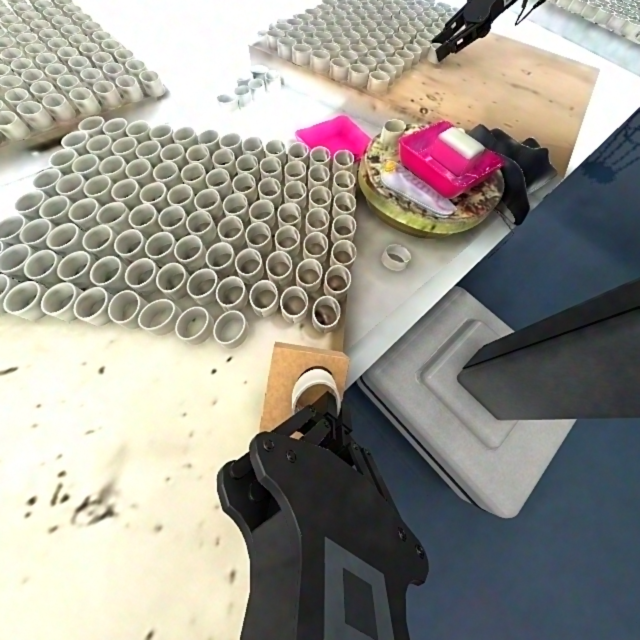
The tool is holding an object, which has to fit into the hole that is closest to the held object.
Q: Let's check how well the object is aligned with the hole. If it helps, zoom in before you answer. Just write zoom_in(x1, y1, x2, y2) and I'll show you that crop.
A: zoom_in(250, 320, 350, 420)
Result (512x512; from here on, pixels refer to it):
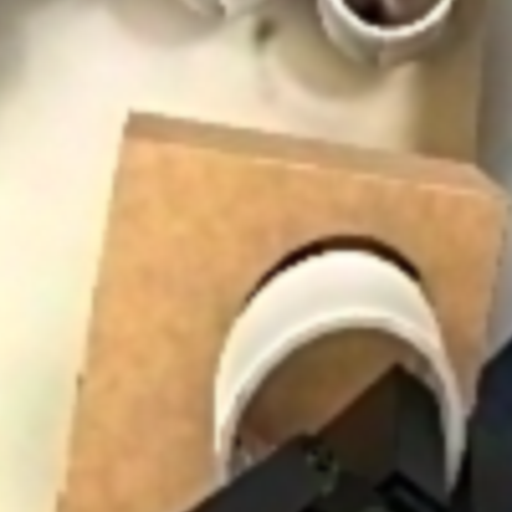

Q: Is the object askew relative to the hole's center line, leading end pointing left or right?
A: Right

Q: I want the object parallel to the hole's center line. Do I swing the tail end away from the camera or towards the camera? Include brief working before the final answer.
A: If it were straight, the object would be seen about 21° from end-on
It's seen about 28° from end-on
Its tail end leans 28 - 21 = 7° away from the camera, so its leading end points towards the camera
Final answer: Towards

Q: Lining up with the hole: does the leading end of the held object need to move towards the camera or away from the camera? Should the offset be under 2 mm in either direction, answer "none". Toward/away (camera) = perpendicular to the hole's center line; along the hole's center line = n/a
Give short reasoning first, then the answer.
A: Leading end at (328, 377), hole at (332, 361)
Gap along the axis ≈ 12.4 mm
Pushed straight in, it lands at (318, 346)
Its miss has a component of 19.6 px towards the camera
Scale that way ≈ 7.16 px/mm
Offset = 19.6 / 7.16 = 2.7 mm
Final answer: Away

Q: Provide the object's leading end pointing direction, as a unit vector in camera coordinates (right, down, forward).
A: [-0.10, -0.20, 0.97]

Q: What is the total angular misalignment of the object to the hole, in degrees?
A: 9 deg
